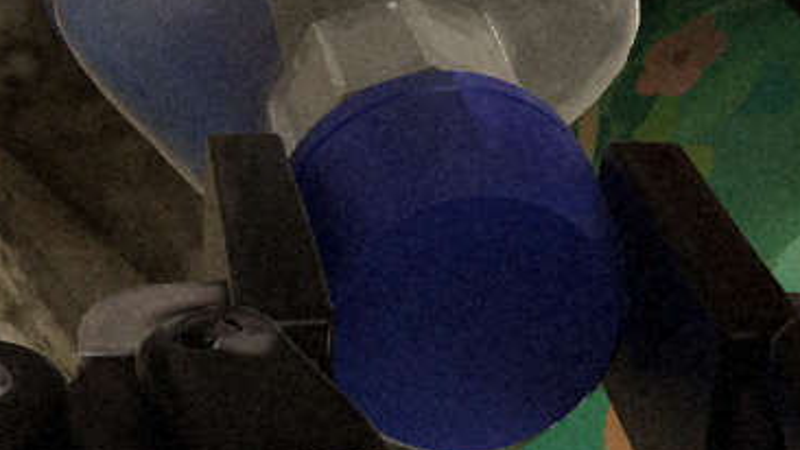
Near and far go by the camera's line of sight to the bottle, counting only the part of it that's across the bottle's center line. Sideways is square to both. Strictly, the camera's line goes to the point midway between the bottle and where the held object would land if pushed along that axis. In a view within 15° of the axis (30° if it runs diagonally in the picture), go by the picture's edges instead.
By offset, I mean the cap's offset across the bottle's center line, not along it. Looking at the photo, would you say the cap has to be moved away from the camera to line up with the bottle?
No
